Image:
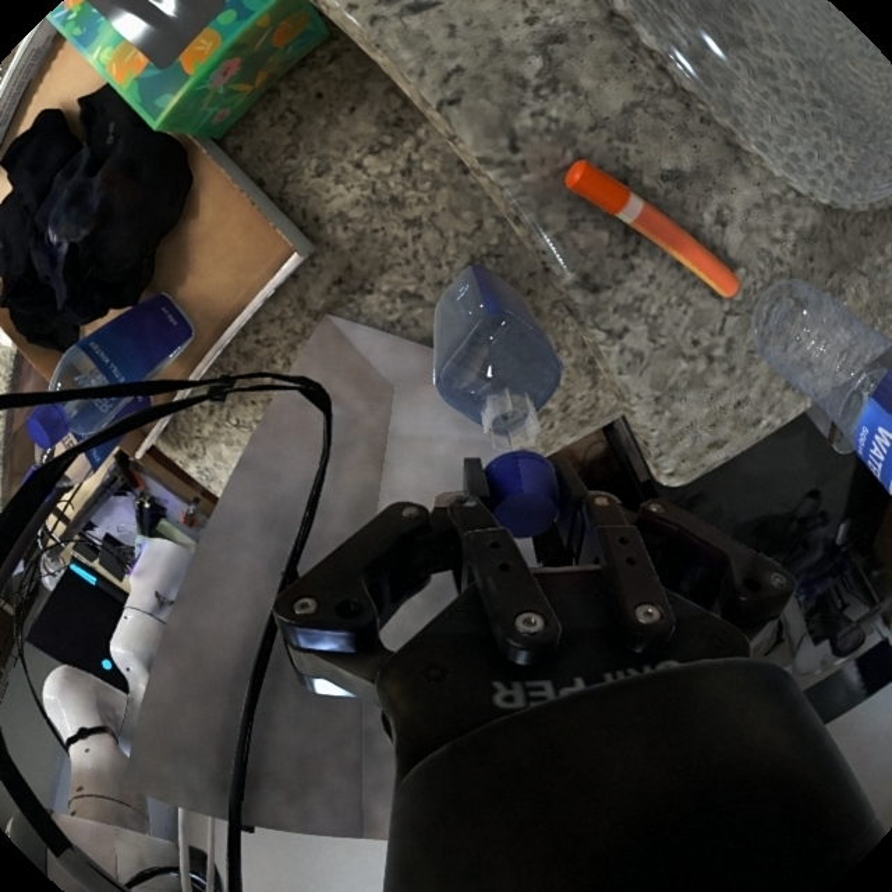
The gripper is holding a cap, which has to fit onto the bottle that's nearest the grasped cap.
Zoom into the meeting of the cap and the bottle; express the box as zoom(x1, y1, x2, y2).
zoom(420, 360, 600, 540)
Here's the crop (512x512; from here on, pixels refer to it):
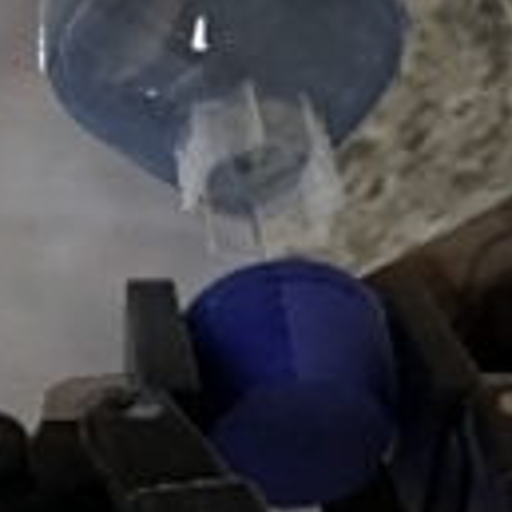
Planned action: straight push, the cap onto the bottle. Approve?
No. Tilt the cap's rear end 2.6 degrees away from the camera, pivoting on its leading end. Move the cap 2.4 mm right and 4.6 mm towards the camera. Then guide it straight on.
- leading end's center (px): [279, 341]
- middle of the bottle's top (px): [266, 203]
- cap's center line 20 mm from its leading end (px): [298, 440]
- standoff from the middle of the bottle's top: 26.5 mm
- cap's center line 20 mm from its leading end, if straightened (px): [298, 444]
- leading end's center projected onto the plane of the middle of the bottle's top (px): [256, 229]
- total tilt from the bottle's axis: 2.6 degrees
